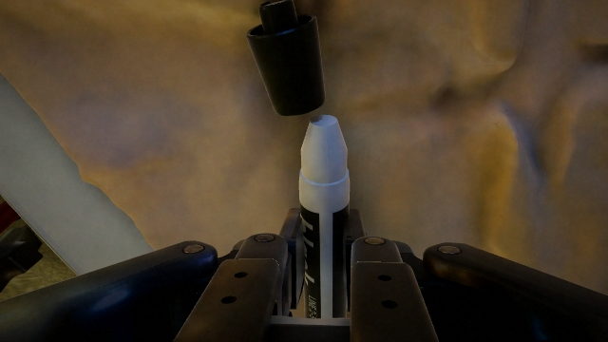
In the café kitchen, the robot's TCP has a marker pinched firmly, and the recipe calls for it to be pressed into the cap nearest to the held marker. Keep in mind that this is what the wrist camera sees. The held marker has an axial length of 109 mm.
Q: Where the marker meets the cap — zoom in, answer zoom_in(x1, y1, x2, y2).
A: zoom_in(230, 60, 430, 260)
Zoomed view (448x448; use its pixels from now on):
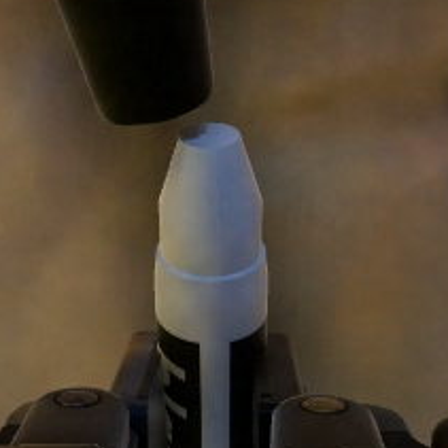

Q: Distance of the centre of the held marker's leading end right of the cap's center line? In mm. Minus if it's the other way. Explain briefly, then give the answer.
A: Leading end at (209, 135), cap at (156, 99)
Gap along the axis ≈ 5.2 mm
Pushed straight in, it lands at (202, 99)
Its miss has a component of 44.3 px right
Scale that way ≈ 7.64 px/mm
Offset = 44.3 / 7.64 = 5.8 mm
Final answer: 5.8

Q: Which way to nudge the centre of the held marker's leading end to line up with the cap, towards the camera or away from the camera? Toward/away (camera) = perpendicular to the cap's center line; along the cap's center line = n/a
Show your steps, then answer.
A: Leading end at (209, 135), cap at (156, 99)
Gap along the axis ≈ 5.2 mm
Pushed straight in, it lands at (202, 99)
Its miss has a component of 11.2 px towards the camera
Scale that way ≈ 2.95 px/mm
Offset = 11.2 / 2.95 = 3.8 mm
Final answer: away

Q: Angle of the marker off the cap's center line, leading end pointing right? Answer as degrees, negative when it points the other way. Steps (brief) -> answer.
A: Leading end at (209, 135)
50 mm back along its center line: (212, 413)
If it were straight, that would be at (267, 406)
The difference has a component of 55.5 px left
At about 6.09 px/mm, that's 55.5 / 6.09 = 9.1 mm
Its rear end leans asin(9.1 / 50) = 10° that way, so its leading end points right
Final answer: 10

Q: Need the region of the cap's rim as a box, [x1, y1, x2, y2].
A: [103, 75, 210, 124]

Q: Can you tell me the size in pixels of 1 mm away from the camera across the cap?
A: 2.9

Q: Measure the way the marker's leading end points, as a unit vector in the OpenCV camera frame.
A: [-0.04, -0.84, -0.54]

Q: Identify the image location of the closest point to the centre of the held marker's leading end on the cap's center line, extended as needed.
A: (165, 133)
